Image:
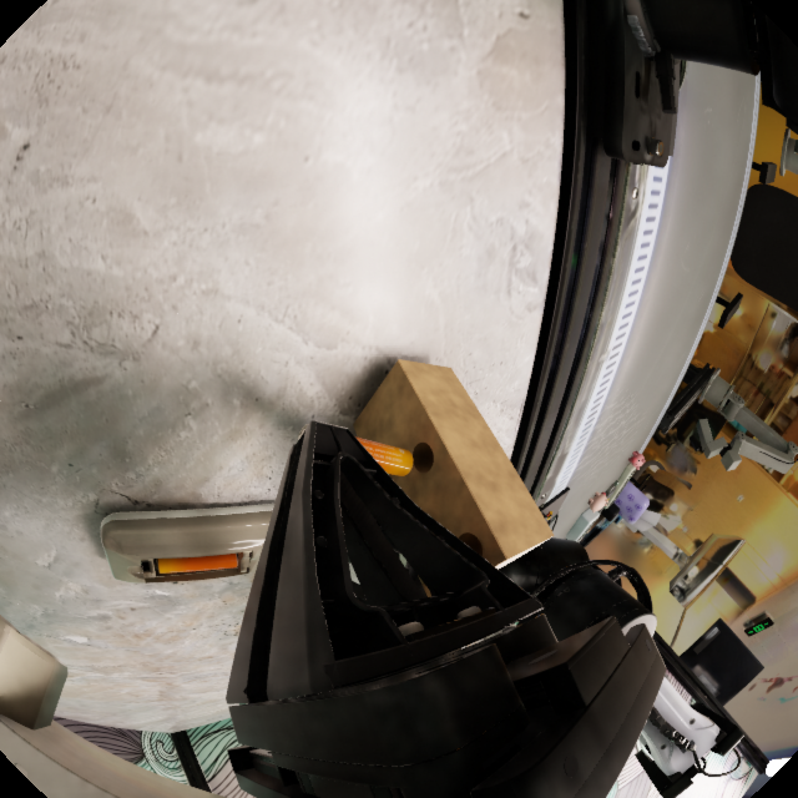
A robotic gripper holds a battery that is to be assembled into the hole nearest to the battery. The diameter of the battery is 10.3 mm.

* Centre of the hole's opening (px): (422, 457)
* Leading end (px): (405, 463)
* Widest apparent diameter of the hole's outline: 31 px
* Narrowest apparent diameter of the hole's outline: 21 px
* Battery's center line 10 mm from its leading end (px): (384, 458)
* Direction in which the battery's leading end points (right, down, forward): [0.74, 0.27, 0.61]
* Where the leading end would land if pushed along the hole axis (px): (416, 462)
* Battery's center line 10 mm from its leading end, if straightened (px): (384, 464)
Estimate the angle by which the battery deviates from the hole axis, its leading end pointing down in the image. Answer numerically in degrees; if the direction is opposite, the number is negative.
12
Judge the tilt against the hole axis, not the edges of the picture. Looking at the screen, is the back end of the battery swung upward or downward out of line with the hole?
upward
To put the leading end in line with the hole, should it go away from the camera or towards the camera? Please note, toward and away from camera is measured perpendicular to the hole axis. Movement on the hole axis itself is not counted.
Towards
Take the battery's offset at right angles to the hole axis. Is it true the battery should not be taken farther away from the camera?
Yes
